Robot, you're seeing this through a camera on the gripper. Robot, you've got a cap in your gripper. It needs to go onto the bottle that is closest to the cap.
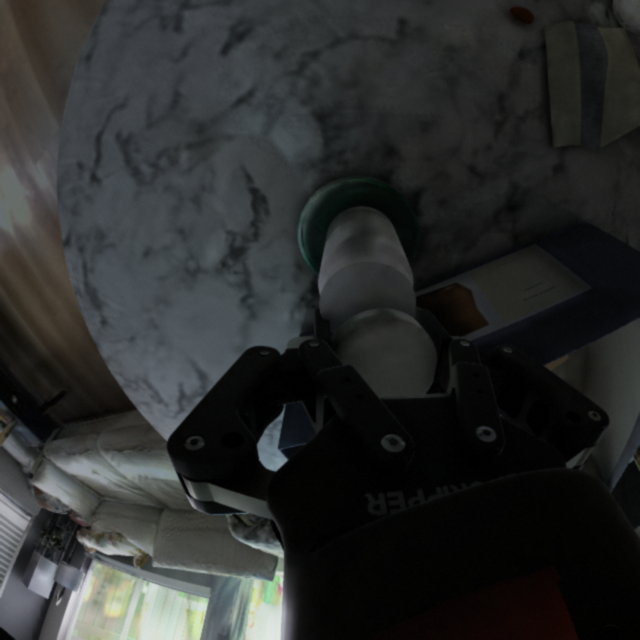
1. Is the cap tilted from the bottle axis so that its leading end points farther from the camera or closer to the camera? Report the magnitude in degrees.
12° farther
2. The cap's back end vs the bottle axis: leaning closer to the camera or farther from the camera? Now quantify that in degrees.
12° closer
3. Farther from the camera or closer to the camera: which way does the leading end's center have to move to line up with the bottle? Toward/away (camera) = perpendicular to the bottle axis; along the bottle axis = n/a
closer
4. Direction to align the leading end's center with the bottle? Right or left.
left
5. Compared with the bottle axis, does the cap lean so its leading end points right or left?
left
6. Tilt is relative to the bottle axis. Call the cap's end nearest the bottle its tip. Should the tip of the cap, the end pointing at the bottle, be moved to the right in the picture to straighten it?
Yes
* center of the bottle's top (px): (367, 306)
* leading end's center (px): (378, 358)
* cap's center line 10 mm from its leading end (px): (383, 368)
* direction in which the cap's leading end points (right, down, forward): [-0.03, -0.35, 0.93]
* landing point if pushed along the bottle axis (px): (377, 347)
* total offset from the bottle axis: 23.9 mm
